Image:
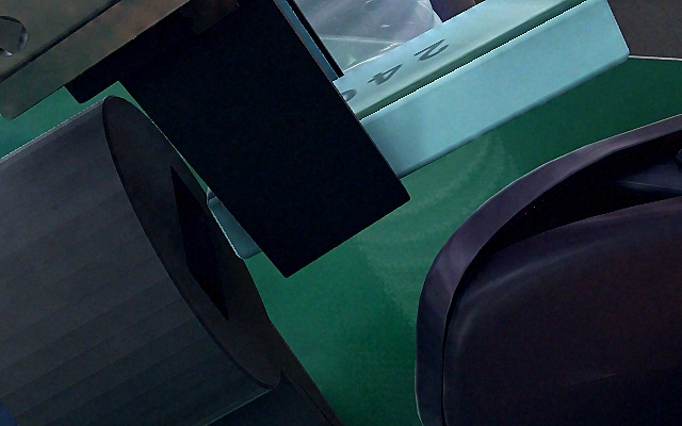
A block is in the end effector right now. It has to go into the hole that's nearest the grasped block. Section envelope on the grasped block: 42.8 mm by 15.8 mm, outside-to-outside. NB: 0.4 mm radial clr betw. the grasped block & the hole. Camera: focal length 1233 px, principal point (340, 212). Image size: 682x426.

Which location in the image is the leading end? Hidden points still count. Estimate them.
(222, 202)

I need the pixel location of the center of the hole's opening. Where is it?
(198, 239)

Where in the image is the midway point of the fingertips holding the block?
(318, 171)

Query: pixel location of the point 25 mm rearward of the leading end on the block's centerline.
(323, 149)

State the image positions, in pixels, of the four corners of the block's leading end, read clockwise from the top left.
(206, 147), (238, 202), (240, 264), (203, 201)

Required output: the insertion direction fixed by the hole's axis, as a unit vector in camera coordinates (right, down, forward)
[-0.87, 0.49, 0.10]

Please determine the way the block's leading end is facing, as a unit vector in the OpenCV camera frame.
[-0.88, 0.46, 0.07]

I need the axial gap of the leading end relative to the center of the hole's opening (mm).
8

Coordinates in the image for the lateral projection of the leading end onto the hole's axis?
(229, 221)

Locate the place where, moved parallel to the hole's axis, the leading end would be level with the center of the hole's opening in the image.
(191, 219)

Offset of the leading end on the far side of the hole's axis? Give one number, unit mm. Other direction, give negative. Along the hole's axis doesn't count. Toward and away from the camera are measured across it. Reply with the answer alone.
5

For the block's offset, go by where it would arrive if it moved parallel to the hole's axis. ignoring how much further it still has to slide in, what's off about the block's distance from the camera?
it's too far

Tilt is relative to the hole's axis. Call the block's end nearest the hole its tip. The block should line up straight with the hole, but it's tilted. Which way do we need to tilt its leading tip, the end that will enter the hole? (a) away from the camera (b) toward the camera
a

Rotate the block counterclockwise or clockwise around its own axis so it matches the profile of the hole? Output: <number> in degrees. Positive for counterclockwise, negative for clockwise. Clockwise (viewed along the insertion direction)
16

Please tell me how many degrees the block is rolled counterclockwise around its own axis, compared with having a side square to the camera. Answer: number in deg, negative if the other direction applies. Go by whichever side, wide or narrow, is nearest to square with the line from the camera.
15

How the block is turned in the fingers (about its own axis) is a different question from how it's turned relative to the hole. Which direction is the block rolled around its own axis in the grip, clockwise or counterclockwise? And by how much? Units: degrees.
15 degrees clockwise
